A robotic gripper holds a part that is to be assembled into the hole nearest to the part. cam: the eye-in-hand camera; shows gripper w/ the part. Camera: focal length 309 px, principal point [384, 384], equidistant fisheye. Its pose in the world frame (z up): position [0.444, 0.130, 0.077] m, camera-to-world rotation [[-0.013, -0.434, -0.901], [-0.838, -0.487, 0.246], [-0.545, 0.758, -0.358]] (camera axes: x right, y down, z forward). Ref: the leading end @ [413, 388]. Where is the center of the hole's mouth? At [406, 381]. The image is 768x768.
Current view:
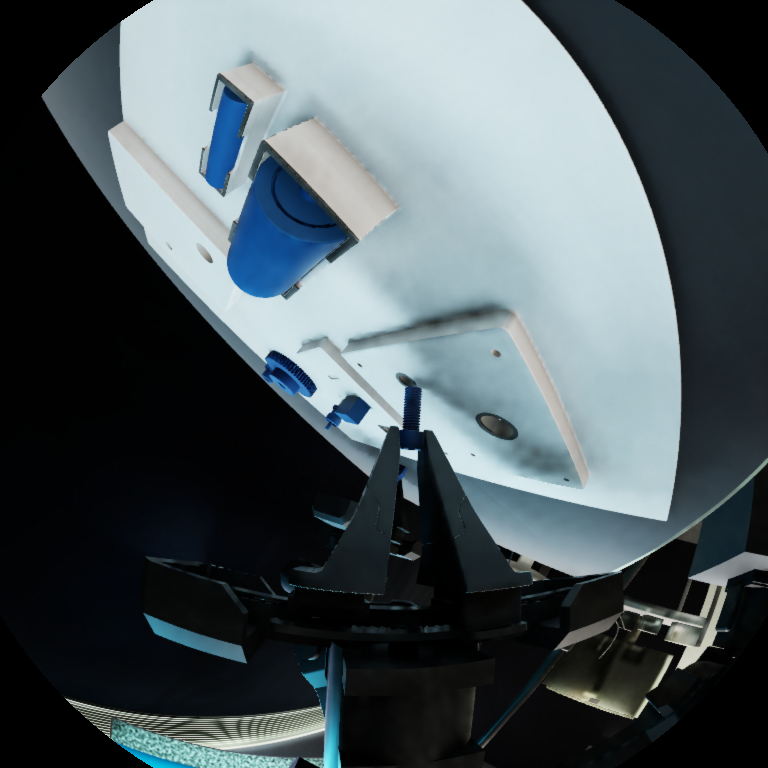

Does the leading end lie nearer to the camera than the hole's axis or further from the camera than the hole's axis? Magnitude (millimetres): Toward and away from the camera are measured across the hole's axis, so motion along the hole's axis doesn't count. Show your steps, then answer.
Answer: Leading end at [413, 388], hole at [406, 381]
Gap along the axis ≈ 4.0 mm
Pushed straight in, it lands at [417, 382]
Its miss has a component of 5.7 px nearer to the camera
Scale that way ≈ 0.85 px/mm
Offset = 5.7 / 0.85 = 6.7 mm
=> 6.7 mm nearer
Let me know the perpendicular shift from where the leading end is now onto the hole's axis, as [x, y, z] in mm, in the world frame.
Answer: [-5.7, 6.1, 0.0]
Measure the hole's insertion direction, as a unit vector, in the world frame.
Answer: [0.00, 0.00, -1.00]
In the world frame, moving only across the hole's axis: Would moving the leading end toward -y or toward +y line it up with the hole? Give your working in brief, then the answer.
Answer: Move to the right ≈ -4.9 mm, along [-0.19, -0.98, 0.00]
Move further from the camera ≈ 6.7 mm, along [-0.98, 0.19, 0.00]
y: -4.9 × -0.98 + 6.7 × 0.19 = 6.1 mm
=> +y
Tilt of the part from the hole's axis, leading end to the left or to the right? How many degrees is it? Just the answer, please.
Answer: 29° left
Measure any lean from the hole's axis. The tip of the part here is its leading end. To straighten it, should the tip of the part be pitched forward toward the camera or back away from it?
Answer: The tip should be pitched back away from the camera.
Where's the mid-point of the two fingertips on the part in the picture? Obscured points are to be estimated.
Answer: [412, 430]
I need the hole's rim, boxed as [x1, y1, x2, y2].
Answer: [398, 375, 414, 387]
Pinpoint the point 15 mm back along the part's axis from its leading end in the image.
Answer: [411, 420]
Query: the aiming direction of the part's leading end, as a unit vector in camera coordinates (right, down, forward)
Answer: [0.09, -0.96, 0.26]
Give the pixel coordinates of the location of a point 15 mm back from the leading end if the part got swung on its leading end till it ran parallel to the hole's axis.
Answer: [396, 414]
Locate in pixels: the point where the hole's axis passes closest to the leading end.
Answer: [402, 387]
